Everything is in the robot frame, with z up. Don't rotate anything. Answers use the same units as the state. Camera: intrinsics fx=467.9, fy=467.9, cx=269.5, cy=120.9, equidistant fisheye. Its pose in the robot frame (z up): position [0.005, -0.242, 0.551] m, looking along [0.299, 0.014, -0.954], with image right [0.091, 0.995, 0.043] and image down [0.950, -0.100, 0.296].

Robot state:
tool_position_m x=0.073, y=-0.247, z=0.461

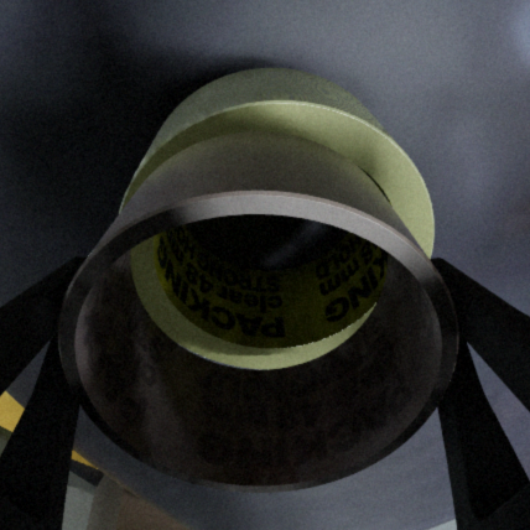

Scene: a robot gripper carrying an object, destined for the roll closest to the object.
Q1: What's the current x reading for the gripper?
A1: 0.073 m

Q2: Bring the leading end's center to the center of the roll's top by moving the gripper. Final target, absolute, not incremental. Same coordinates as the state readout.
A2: x=0.074, y=-0.241, z=0.455

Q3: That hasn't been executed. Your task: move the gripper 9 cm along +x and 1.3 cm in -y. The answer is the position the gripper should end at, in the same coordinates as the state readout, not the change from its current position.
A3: x=0.163, y=-0.260, z=0.461
